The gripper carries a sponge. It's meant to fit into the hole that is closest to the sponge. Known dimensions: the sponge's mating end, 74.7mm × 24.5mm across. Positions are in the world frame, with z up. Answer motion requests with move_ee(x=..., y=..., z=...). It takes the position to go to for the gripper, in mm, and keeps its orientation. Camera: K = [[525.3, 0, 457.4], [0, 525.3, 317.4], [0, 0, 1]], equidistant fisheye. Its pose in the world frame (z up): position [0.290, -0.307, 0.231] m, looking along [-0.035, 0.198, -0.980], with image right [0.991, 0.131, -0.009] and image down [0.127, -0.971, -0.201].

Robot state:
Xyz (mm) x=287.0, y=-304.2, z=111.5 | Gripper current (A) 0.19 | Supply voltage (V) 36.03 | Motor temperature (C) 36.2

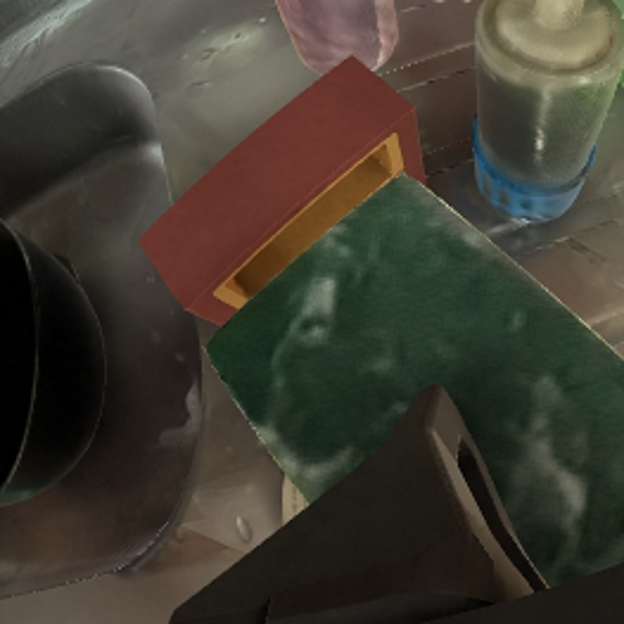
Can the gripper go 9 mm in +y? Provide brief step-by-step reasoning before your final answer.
Now at x=287.0, y=-304.2, z=111.5
Move by x=0.0, y=9.0, z=0.0
x: 287.0 + 0.0 = 287.0
y: -304.2 + 9.0 = -295.2
z: 111.5 + 0.0 = 111.5
Final answer: move_ee(x=287.0, y=-295.2, z=111.5)
